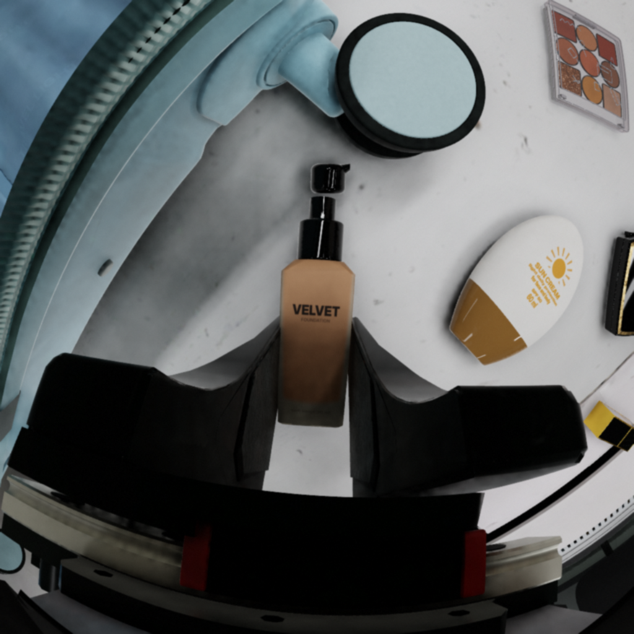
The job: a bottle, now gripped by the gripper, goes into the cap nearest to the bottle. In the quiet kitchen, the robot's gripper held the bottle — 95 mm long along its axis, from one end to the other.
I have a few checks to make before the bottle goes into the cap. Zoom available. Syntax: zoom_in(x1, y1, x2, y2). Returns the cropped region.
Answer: zoom_in(250, 170, 390, 310)
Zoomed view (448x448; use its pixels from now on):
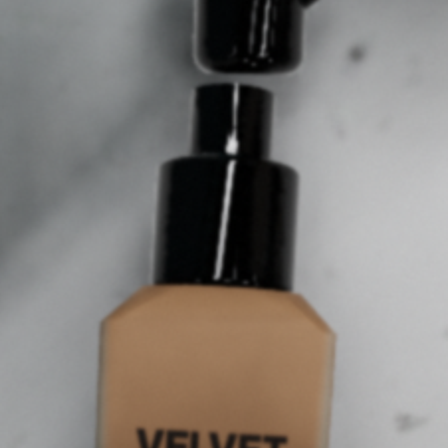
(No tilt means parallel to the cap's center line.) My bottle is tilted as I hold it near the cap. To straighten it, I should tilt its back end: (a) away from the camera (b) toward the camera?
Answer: a
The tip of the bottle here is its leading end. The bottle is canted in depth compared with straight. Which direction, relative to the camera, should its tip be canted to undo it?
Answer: Toward the camera
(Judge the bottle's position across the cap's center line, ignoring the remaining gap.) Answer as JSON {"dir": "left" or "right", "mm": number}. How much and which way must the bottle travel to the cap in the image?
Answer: {"dir": "right", "mm": 1.9}
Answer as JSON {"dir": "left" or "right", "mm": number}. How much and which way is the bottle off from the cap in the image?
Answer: {"dir": "left", "mm": 1.9}
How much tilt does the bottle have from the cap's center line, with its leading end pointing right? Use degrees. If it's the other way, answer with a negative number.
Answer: 1
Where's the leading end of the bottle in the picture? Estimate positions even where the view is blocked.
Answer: (233, 94)
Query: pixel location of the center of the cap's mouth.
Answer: (248, 73)
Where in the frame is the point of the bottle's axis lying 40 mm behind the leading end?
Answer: (217, 390)
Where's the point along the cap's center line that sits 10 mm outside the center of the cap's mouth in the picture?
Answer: (245, 145)
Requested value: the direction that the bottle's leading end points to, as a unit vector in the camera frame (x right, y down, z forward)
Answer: [0.05, -0.99, -0.10]
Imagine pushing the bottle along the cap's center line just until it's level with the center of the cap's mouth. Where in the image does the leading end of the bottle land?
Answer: (234, 72)
